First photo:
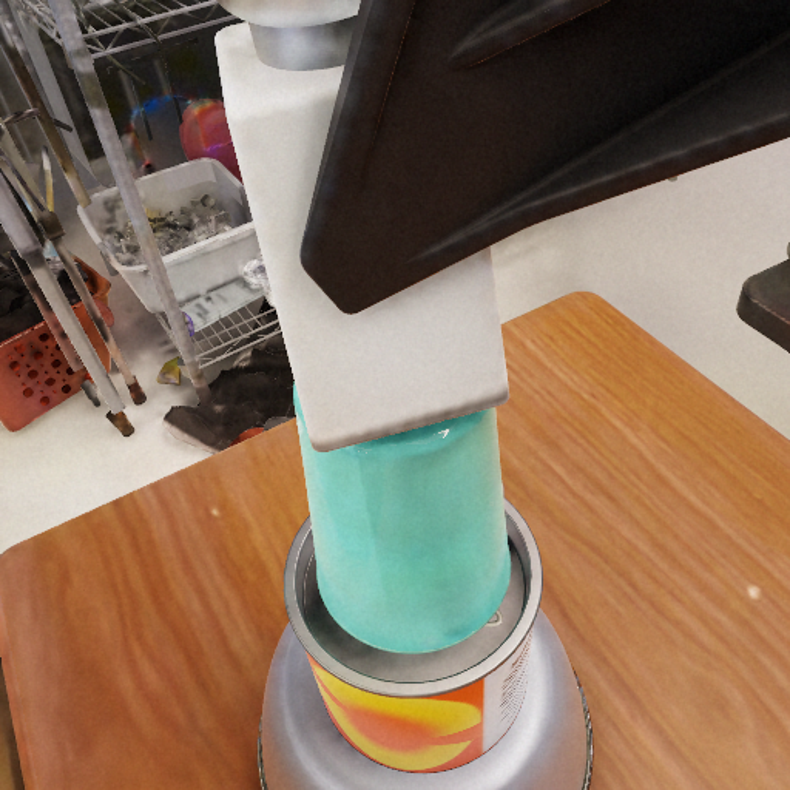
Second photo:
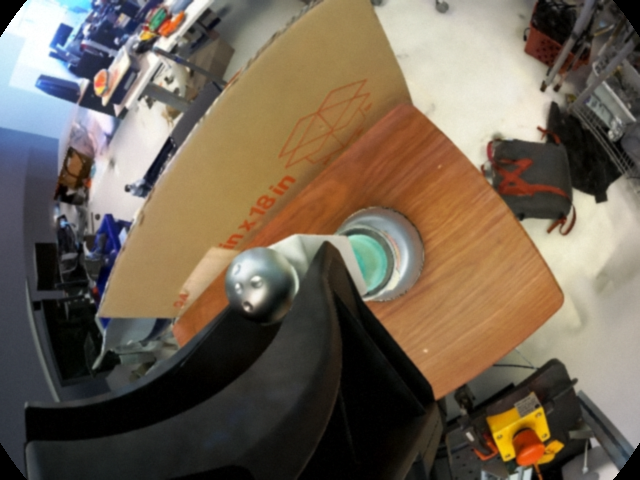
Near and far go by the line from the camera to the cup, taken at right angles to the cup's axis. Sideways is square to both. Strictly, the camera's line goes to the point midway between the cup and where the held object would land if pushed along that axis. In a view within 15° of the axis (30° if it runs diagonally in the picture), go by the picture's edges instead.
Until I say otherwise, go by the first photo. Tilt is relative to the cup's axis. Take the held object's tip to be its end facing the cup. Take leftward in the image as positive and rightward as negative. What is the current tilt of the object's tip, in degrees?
-3°

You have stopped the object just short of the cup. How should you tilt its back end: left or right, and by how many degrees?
Right, 3°

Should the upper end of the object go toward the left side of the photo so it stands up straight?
No
